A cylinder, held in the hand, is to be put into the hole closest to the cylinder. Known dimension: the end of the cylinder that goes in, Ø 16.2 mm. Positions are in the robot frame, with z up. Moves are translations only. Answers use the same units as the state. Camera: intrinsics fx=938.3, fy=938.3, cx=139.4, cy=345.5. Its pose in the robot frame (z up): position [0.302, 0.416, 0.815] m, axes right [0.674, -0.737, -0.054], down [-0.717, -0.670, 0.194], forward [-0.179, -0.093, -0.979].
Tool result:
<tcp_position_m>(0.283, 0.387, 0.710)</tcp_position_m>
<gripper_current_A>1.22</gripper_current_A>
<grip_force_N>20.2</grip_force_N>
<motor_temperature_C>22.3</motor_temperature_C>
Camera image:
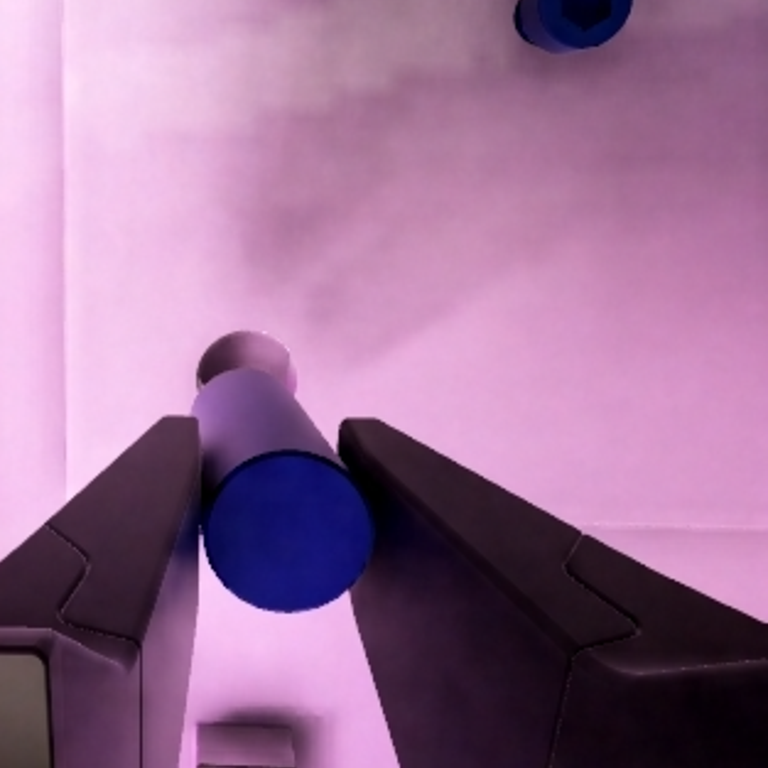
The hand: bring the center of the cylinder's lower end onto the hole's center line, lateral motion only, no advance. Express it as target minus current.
(0.002, 0.000, 0.000)
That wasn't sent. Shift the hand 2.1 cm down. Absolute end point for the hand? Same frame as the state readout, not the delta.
(0.283, 0.387, 0.689)
